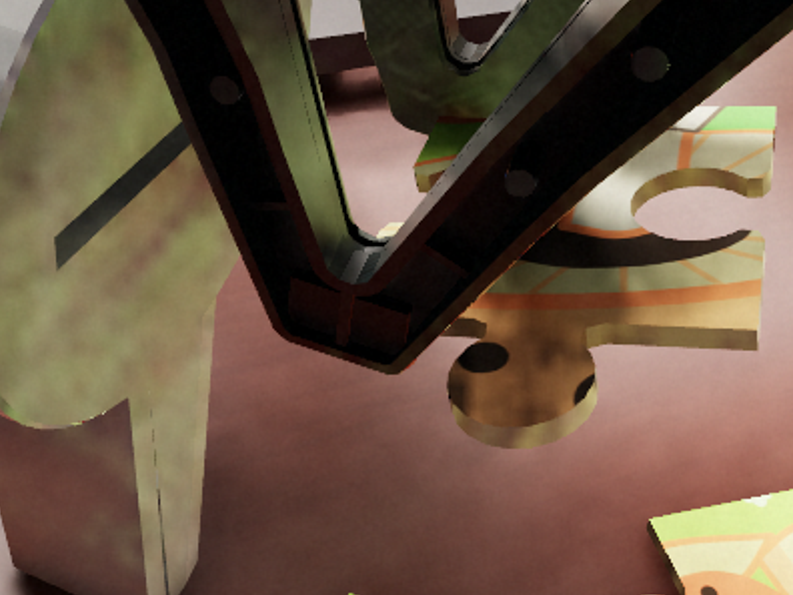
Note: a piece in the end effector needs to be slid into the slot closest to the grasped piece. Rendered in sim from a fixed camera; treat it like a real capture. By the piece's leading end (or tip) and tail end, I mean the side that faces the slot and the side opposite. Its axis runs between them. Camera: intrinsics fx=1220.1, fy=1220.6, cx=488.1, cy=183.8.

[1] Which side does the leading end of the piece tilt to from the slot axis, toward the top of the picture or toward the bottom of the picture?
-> down
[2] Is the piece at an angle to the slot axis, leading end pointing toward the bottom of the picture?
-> yes
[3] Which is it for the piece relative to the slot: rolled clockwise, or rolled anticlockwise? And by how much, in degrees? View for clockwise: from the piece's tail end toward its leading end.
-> 0°
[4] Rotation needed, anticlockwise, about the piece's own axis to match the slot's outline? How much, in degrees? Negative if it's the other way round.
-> 0
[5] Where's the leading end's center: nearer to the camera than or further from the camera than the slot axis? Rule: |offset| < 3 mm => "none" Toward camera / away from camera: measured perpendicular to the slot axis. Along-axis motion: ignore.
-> further
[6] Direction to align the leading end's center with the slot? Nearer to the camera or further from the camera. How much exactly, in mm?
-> 8 mm nearer
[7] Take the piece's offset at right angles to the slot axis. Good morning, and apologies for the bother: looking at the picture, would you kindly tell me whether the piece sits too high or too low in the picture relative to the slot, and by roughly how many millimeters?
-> Too high, by 2 mm
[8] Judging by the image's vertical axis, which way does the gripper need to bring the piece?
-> Down
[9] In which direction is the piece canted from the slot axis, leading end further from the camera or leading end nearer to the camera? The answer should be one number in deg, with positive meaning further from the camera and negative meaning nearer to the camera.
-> 6
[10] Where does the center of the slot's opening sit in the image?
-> (175, 143)
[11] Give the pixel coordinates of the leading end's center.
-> (398, 207)
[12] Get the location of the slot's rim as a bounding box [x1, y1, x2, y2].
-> [54, 40, 269, 271]
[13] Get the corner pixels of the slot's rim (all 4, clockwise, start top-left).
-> (54, 237), (269, 40), (268, 70), (57, 271)
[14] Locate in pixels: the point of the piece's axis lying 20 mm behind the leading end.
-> (572, 210)
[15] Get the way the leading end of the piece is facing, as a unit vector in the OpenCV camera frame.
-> [-0.96, -0.01, 0.27]
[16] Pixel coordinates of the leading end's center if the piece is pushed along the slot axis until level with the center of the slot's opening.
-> (209, 139)
